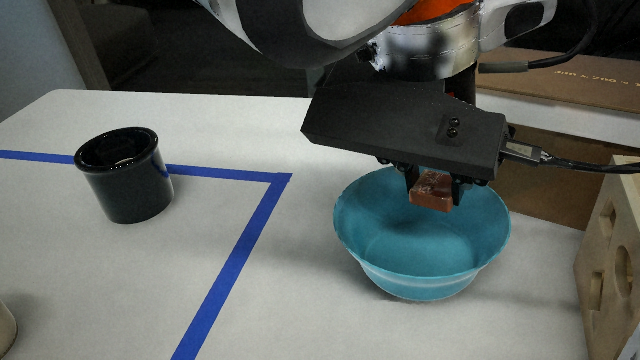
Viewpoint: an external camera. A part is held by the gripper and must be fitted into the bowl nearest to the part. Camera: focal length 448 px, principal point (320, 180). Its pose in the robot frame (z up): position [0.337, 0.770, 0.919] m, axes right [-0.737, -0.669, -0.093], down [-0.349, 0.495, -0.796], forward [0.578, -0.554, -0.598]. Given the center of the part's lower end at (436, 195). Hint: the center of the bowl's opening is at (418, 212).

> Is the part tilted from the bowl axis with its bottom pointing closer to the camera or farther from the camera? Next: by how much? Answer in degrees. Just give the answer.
Farther, 1°
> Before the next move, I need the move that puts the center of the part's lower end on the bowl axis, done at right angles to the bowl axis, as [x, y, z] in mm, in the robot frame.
[2.1, 30.5, 0.0]
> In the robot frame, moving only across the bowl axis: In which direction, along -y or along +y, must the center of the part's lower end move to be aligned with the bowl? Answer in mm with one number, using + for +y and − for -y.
30.5
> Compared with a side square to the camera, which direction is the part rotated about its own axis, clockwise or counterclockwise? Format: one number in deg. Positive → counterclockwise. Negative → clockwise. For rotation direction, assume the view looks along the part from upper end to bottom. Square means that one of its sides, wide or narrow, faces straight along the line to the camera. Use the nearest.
-17
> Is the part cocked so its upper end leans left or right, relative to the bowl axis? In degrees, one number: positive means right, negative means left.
-1
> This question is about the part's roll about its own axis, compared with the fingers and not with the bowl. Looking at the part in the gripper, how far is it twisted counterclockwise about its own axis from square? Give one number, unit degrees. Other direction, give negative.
-1
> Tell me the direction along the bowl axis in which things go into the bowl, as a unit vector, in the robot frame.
[0.00, 0.00, -1.00]
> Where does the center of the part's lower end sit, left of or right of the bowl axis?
Right
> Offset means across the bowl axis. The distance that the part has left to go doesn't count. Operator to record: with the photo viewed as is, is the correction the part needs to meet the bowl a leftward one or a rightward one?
Leftward
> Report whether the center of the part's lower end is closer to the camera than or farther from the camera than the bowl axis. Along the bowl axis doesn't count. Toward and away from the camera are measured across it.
Farther
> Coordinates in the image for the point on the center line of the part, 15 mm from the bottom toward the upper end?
(437, 184)
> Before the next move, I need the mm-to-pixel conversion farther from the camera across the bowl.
0.6
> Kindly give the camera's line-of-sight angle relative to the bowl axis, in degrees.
49°
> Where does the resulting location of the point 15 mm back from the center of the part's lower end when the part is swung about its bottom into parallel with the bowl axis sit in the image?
(437, 184)
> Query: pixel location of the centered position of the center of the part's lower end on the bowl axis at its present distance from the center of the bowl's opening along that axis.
(418, 210)
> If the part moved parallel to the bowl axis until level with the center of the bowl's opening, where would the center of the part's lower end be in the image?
(436, 198)
